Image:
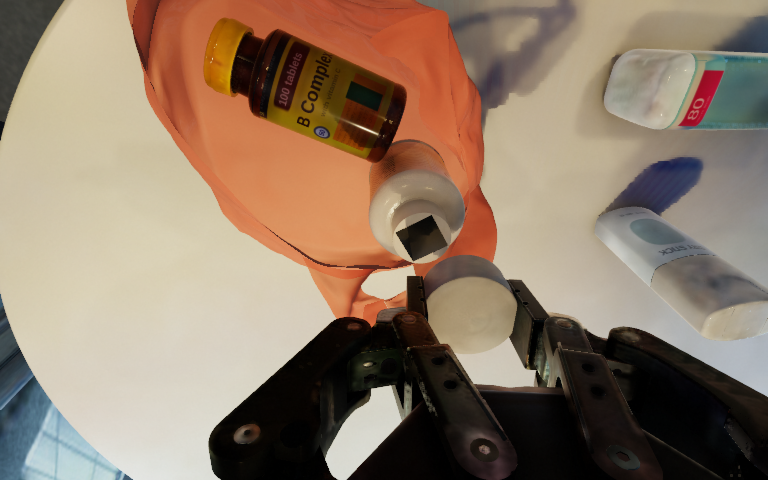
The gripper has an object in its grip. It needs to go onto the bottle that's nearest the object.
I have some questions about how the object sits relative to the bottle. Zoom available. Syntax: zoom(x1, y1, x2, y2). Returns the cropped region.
zoom(360, 160, 550, 350)
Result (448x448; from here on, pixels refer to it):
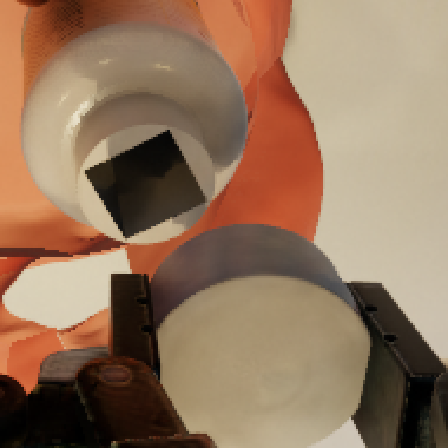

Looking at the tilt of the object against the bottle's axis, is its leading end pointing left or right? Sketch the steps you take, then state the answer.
Leading end at [242, 311]
10 mm back along its center line: [250, 341]
If it were straight, that would be at [254, 345]
The difference has a component of 3.2 px left
At about 5.56 px/mm, that's 3.2 / 5.56 = 0.6 mm
Its back end leans asin(0.6 / 10) = 3° that way, so its leading end points right
Final answer: right

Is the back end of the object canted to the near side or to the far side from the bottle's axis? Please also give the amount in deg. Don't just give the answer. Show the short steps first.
Leading end at [242, 311]
10 mm back along its center line: [250, 341]
If it were straight, that would be at [254, 345]
The difference has a component of 4.6 px to the near side
At about 4.12 px/mm, that's 4.6 / 4.12 = 1.1 mm
Its back end leans asin(1.1 / 10) = 6° that way, so its leading end points to the far side
Final answer: near side, 6°

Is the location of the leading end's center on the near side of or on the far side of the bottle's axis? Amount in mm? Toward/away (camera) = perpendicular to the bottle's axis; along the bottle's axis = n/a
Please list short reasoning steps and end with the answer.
Leading end at [242, 311], bottle at [146, 186]
Gap along the axis ≈ 36.6 mm
Pushed straight on, it lands at [207, 210]
Its miss has a component of 39.7 px to the far side
Scale that way ≈ 3.72 px/mm
Offset = 39.7 / 3.72 = 10.7 mm
Final answer: far side, 10.7 mm

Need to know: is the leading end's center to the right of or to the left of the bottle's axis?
right

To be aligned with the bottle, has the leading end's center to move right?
no
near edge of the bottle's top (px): [127, 127]
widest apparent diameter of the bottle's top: 138 px
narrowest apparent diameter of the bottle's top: 117 px
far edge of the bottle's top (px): [163, 241]
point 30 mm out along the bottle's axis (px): [165, 265]
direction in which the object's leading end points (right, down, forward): [0.05, -0.43, 0.90]
